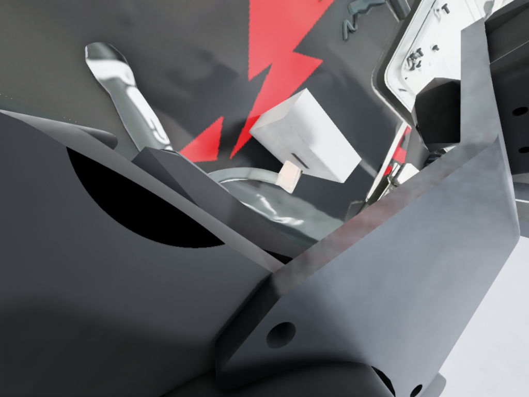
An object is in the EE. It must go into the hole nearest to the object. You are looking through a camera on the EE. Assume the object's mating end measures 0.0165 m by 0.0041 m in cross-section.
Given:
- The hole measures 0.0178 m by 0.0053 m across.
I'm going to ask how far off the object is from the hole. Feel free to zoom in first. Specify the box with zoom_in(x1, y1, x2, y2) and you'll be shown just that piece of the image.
zoom_in(250, 140, 360, 250)
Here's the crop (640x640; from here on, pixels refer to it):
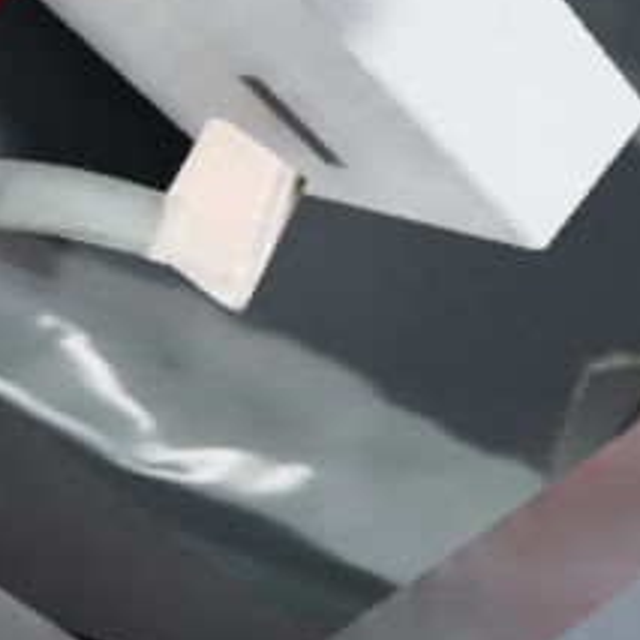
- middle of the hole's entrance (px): (294, 123)
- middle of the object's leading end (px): (271, 149)
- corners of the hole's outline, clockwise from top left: (236, 75), (256, 76), (350, 169), (327, 165)
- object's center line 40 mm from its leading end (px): (77, 400)
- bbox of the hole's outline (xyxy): [236, 75, 350, 169]
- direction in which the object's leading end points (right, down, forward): [0.61, -0.79, -0.01]
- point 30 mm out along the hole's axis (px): (146, 316)
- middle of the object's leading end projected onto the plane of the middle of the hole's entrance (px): (289, 125)
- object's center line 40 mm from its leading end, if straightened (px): (78, 402)
